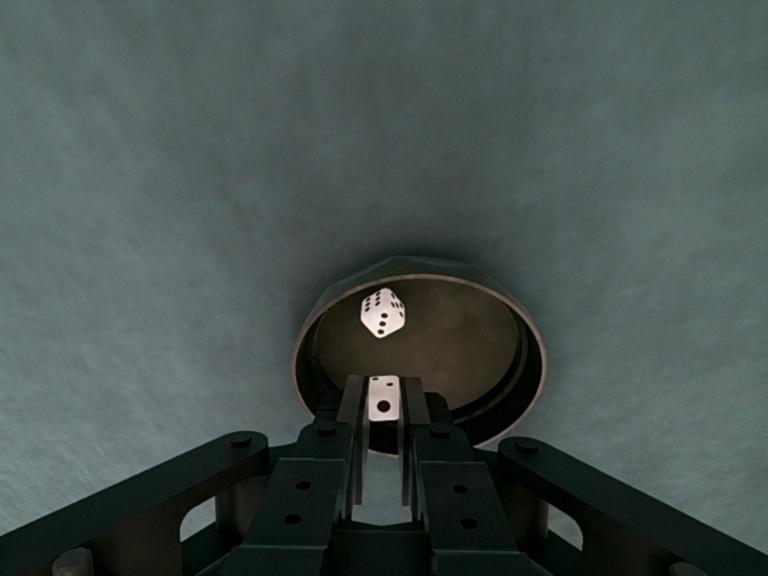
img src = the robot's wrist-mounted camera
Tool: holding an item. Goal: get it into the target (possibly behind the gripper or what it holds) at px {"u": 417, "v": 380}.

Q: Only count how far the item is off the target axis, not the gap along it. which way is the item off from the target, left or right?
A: left
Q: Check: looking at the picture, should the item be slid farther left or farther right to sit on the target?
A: Farther right
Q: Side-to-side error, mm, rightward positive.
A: -10.8 mm
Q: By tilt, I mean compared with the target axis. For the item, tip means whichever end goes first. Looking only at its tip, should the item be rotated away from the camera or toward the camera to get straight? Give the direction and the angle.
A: Toward the camera, 20°
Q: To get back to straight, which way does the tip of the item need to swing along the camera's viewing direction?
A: Toward the camera
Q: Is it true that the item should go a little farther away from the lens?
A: No
